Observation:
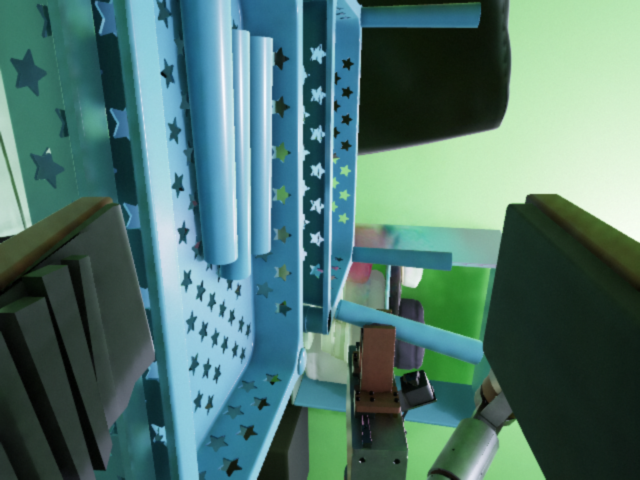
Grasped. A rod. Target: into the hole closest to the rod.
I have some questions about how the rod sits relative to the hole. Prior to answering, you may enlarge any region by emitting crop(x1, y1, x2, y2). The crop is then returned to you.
crop(290, 260, 390, 360)
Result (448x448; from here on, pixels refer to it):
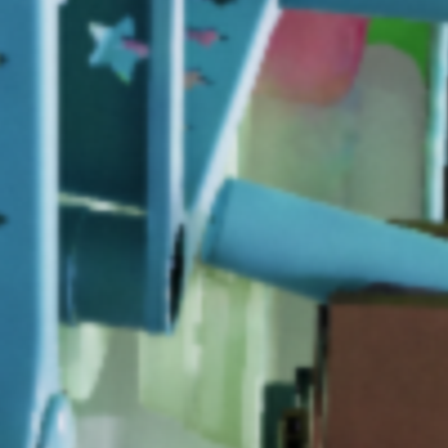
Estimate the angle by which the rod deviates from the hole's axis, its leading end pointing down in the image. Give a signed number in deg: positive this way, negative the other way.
-11
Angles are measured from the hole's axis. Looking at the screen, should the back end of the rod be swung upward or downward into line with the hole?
upward
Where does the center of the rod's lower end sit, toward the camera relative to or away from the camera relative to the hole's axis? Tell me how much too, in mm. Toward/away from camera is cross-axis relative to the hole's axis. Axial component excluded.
Can't tell exactly from this view: probably between 10.0 mm toward and 16.0 mm away. I'd look again from closer, or from another side.
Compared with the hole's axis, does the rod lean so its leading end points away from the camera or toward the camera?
Toward
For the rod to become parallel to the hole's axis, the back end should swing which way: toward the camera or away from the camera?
Toward
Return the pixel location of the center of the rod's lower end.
[211, 217]
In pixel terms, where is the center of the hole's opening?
[177, 275]
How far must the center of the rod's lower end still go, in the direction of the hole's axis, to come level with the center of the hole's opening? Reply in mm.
5.3 mm
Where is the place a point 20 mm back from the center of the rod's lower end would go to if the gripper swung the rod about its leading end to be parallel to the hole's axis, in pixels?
[315, 228]
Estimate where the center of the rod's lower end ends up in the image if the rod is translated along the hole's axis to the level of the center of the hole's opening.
[184, 215]
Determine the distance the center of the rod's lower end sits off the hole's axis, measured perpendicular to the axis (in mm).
11.6
